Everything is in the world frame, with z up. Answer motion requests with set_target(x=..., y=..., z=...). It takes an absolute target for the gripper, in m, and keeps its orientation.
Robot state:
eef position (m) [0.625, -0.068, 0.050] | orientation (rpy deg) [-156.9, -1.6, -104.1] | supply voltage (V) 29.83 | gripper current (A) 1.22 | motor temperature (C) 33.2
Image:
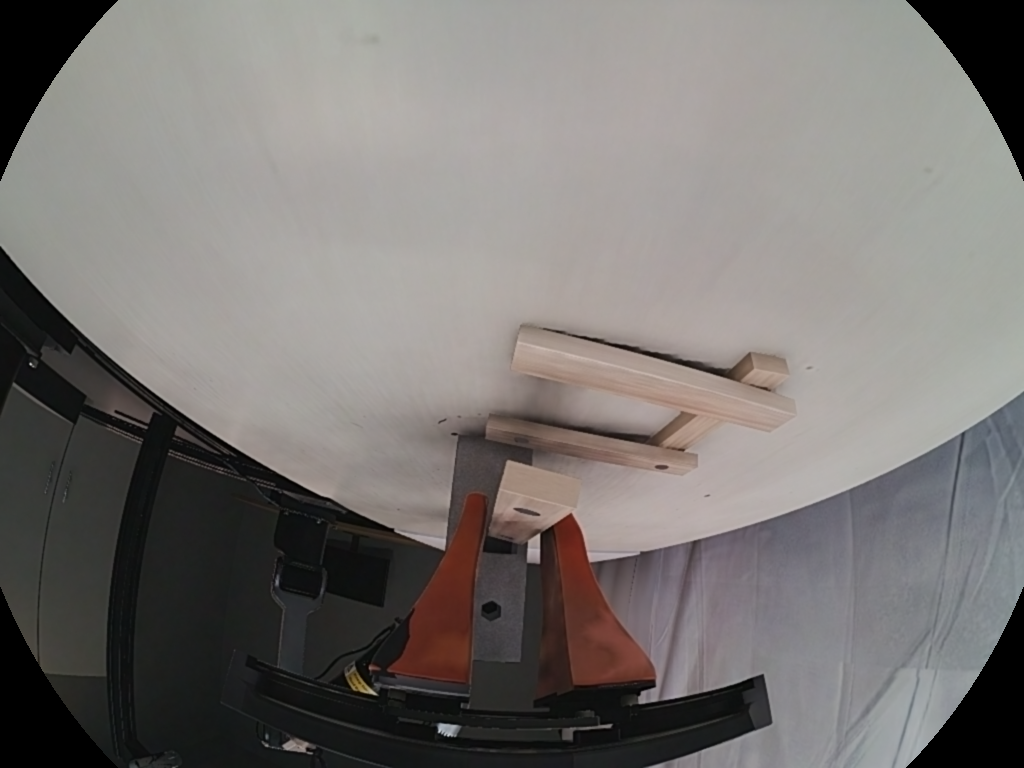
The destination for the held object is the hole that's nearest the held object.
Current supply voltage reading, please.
29.83 V
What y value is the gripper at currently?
-0.068 m
